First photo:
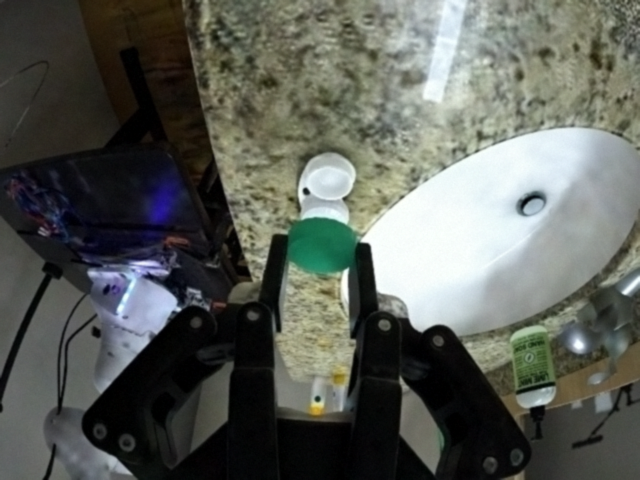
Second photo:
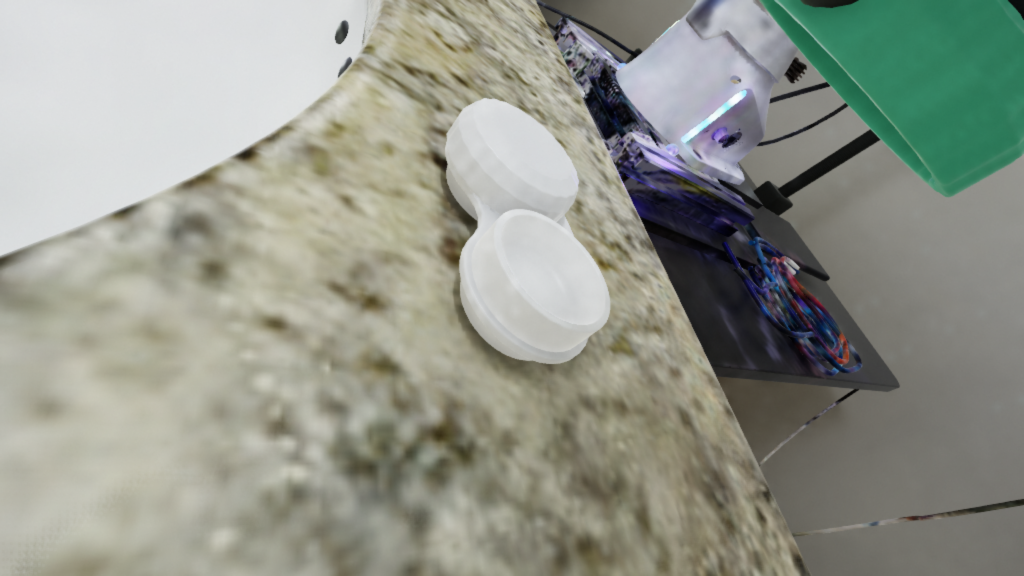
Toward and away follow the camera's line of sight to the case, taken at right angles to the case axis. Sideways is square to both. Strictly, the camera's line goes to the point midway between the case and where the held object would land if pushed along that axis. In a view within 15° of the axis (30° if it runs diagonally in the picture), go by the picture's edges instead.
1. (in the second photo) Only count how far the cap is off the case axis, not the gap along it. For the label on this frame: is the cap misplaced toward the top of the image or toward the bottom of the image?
Bottom

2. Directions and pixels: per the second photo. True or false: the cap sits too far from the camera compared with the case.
False

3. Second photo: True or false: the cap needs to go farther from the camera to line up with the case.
True
